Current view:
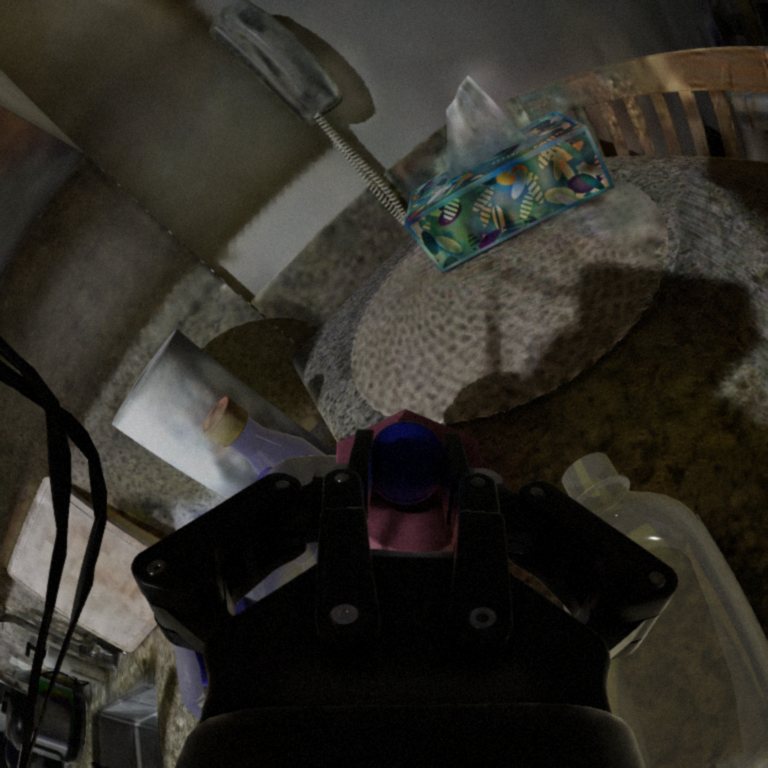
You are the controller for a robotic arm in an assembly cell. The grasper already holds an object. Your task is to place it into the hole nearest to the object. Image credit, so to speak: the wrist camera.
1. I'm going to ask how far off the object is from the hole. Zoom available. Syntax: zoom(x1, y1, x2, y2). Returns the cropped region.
zoom(300, 390, 490, 580)
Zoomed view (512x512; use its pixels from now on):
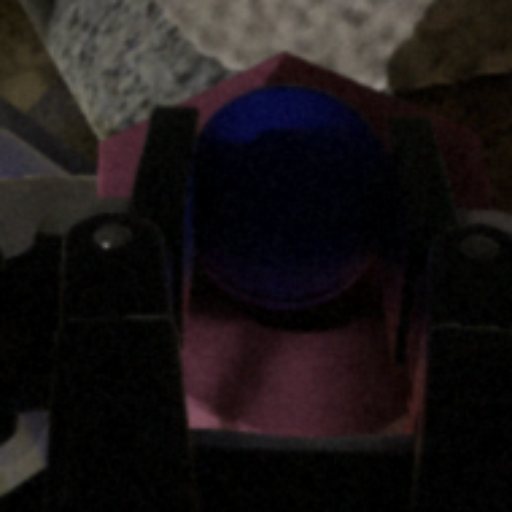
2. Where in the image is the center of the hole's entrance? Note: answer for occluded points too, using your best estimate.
[303, 236]
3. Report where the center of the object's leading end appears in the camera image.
[283, 221]
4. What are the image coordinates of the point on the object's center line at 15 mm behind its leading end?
[288, 177]
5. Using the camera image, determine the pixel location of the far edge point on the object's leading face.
[299, 141]
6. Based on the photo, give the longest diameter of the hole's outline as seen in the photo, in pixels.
208 px
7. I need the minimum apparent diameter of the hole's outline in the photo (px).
183 px
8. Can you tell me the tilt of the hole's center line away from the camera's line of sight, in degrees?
28°
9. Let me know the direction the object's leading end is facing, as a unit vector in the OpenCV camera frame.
[0.00, 0.64, 0.77]
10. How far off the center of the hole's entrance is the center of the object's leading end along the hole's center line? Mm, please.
4.7 mm
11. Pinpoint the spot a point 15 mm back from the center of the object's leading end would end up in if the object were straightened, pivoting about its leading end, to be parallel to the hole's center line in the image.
[292, 174]
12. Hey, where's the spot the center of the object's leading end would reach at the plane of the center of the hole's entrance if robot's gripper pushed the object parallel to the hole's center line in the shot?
[281, 235]
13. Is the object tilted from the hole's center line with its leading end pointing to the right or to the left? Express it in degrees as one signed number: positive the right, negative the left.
1
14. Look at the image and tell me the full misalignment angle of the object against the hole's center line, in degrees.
3°
